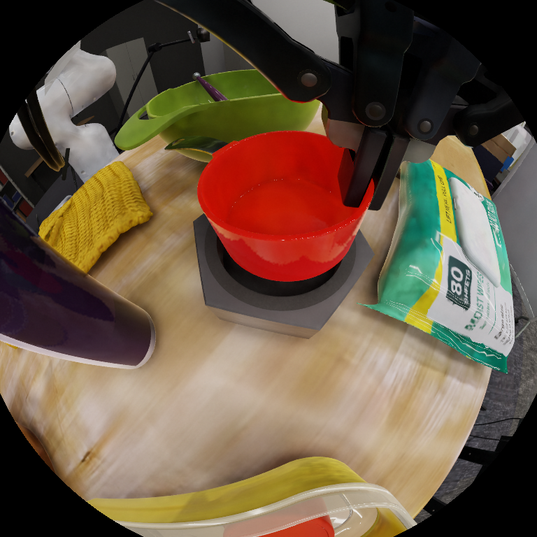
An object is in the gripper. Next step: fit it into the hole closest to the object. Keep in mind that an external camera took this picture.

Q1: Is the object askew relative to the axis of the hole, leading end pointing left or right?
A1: Right
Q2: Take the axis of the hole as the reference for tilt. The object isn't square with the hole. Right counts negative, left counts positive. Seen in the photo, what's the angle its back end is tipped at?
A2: 5°
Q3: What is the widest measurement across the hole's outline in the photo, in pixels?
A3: 128 px
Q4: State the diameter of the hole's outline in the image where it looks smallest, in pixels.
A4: 105 px
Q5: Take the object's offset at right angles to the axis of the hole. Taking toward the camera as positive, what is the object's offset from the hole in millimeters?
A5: 1.6 mm
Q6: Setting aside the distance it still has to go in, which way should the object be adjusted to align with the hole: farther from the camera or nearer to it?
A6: Farther
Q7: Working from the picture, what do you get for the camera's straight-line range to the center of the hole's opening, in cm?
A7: 12.2 cm
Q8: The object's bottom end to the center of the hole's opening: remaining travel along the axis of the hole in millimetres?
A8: 14.3 mm
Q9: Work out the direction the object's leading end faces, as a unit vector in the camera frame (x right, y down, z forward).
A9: [0.11, 0.45, 0.89]
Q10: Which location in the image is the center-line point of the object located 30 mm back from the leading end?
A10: (284, 176)
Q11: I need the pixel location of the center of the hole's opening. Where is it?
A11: (281, 234)
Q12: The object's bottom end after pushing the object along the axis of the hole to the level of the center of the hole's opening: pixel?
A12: (286, 236)
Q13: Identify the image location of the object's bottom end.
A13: (287, 221)
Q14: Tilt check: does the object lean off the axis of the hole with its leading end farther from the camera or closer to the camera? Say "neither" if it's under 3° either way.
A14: neither
